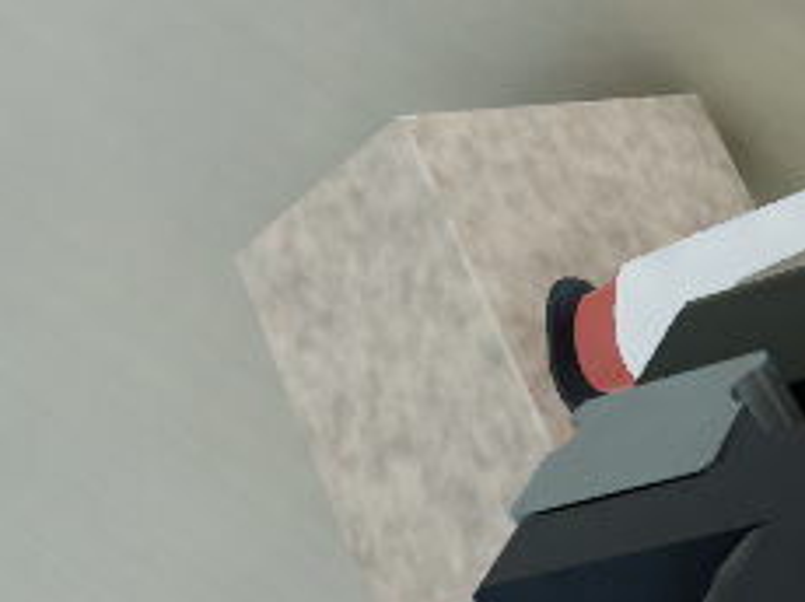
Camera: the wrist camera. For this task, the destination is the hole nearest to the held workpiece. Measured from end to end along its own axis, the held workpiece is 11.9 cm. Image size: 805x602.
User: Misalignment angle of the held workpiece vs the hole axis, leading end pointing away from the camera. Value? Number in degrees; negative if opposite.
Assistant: -3
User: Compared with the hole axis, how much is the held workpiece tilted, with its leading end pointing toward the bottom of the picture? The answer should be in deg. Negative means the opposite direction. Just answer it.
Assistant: -12
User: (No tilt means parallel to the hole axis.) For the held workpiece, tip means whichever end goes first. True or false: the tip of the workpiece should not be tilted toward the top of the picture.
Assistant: True
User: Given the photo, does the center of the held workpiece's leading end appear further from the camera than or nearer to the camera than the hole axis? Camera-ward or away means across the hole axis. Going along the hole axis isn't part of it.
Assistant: Nearer
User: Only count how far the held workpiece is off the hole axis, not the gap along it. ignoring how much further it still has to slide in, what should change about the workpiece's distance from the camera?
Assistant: make it farther
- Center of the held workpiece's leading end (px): [599, 347]
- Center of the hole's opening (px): [602, 357]
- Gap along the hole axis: 5.1 mm
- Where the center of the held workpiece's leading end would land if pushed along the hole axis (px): [564, 372]
